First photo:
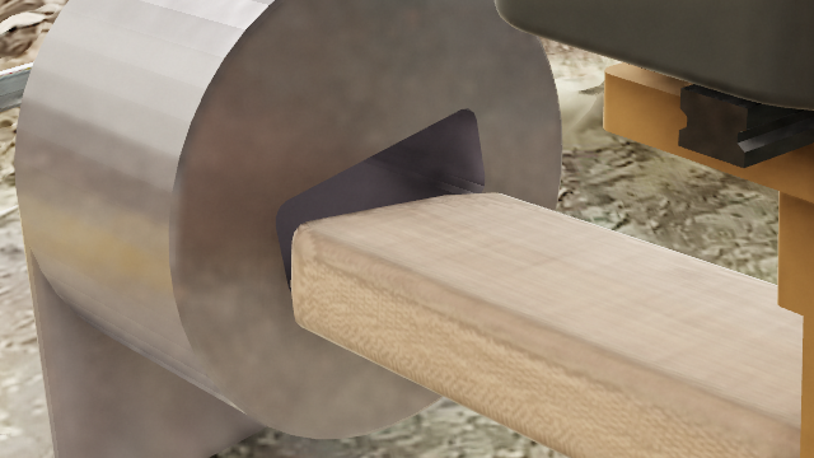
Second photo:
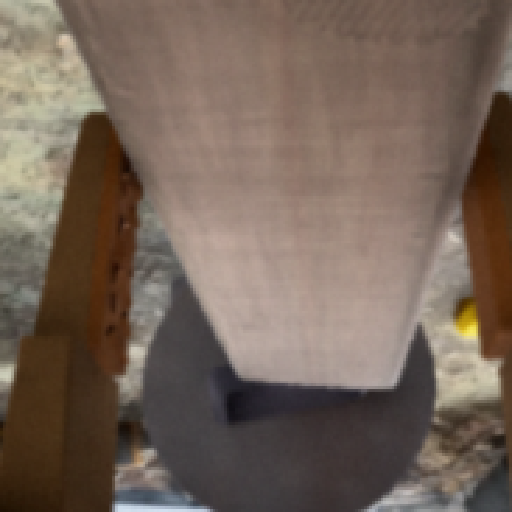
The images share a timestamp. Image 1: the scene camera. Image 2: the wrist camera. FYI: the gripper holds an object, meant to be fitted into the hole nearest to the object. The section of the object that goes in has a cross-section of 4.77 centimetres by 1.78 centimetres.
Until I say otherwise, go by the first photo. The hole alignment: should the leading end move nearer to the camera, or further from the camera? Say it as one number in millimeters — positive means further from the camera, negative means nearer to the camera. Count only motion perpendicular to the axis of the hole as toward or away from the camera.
+7.5

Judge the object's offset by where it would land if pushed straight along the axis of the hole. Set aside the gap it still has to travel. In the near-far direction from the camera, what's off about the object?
It's too near the camera.

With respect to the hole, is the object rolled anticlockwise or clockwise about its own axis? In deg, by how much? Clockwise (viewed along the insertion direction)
clockwise, 16°

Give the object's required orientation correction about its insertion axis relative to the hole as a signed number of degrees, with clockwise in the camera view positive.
-16°

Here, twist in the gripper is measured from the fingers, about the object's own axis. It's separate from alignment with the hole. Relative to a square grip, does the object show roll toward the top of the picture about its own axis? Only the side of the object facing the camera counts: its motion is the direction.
yes

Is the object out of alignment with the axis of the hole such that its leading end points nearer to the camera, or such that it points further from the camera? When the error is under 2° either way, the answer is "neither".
neither

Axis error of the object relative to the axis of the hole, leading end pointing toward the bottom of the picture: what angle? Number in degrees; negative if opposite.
+1
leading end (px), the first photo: (375, 246)
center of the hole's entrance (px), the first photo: (385, 200)
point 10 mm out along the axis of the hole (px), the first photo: (420, 213)
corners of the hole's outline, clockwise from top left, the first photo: (270, 208), (473, 103), (489, 193), (293, 303)
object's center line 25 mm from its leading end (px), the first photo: (467, 281)
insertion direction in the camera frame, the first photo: [-0.64, -0.24, 0.73]
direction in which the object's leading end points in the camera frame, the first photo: [-0.63, -0.23, 0.74]
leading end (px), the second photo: (319, 363)
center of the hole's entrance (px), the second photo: (286, 382)
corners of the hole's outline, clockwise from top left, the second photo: (205, 368), (356, 337), (370, 396), (215, 427)
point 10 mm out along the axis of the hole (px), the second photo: (284, 374)
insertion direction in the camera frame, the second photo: [0.05, 0.44, 0.90]
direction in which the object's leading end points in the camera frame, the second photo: [0.05, 0.43, 0.90]
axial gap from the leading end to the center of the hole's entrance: 10.1 mm
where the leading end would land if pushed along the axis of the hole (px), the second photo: (320, 371)
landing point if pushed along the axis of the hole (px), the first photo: (341, 232)
